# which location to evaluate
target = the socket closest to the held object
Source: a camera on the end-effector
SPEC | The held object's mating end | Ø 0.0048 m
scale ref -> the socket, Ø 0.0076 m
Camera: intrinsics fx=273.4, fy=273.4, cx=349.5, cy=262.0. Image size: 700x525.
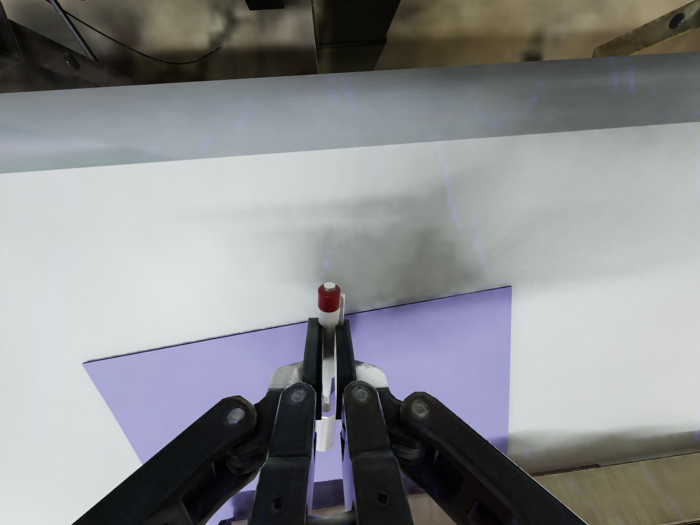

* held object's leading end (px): x=326, y=402
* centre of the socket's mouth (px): x=326, y=407
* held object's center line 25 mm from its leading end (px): x=327, y=372
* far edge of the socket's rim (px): x=326, y=402
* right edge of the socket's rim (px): x=332, y=407
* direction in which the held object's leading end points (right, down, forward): [-0.06, 0.88, 0.48]
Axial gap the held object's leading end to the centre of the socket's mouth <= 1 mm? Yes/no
no
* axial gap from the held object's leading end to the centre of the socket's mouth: 9.3 mm
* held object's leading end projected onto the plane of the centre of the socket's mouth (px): x=324, y=415
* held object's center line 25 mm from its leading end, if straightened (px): x=330, y=366
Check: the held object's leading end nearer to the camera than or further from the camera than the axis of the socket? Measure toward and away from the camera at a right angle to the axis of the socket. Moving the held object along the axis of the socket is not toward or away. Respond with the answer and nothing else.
nearer
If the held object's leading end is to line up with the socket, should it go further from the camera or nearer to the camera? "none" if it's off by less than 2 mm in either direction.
further
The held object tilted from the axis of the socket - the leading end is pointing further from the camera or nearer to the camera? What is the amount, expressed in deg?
11 degrees further
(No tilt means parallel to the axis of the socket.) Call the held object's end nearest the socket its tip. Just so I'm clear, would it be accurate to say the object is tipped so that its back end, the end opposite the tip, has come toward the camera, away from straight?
Yes
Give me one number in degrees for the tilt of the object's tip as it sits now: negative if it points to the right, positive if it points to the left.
-3°
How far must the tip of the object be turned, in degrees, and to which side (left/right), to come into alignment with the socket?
3 degrees, left
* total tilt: 11 degrees
